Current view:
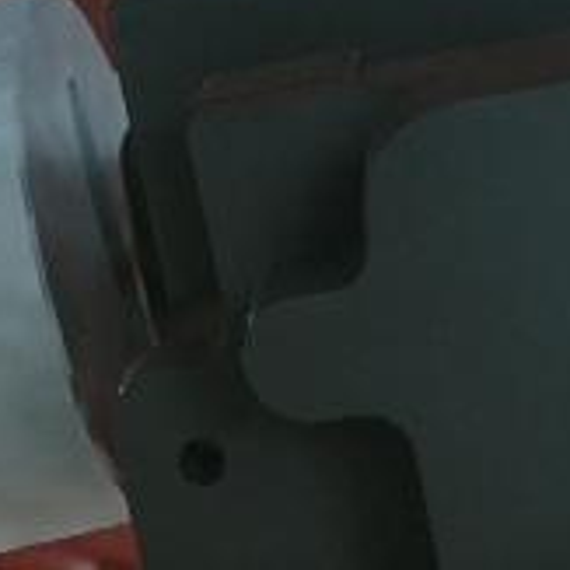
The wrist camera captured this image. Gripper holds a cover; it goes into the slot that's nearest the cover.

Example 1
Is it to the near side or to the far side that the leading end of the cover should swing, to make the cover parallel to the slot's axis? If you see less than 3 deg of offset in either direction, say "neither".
far side
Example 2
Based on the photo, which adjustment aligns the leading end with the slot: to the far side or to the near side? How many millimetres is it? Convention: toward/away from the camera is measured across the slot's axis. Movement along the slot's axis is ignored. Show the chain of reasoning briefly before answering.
Leading end at (143, 276), slot at (111, 232)
Gap along the axis ≈ 2.8 mm
Pushed straight in, it lands at (120, 282)
Its miss has a component of 1.3 px to the near side
Scale that way ≈ 1.95 px/mm
Offset = 1.3 / 1.95 = 0.7 mm
Answer: 0.7 mm to the far side
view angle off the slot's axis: 77 deg
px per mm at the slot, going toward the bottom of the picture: 8.5
